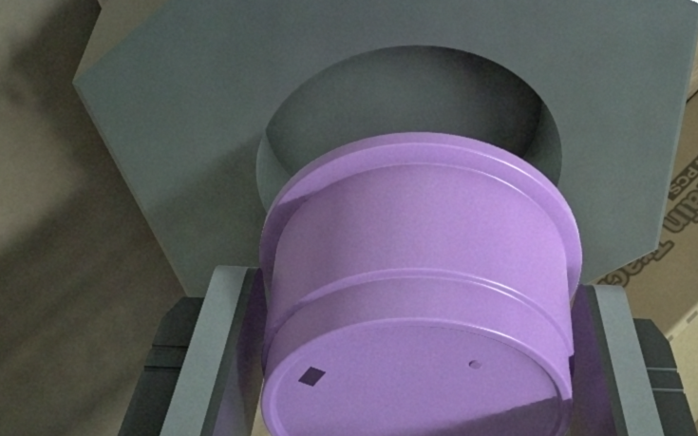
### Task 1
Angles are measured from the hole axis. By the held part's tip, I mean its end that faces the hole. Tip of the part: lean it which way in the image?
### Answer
Left
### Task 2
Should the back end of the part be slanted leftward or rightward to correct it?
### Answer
It should be slanted rightward.
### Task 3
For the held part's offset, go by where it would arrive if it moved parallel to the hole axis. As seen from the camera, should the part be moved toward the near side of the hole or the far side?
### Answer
near
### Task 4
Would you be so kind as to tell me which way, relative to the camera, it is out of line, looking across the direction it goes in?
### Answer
Away from the camera
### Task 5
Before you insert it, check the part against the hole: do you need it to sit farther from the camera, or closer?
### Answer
Closer
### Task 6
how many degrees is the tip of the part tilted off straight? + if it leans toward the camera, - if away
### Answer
-3°
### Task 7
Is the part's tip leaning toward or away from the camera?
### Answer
It's leaning away from the camera.
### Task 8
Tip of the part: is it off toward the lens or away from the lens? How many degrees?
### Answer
Away from the lens, 3°
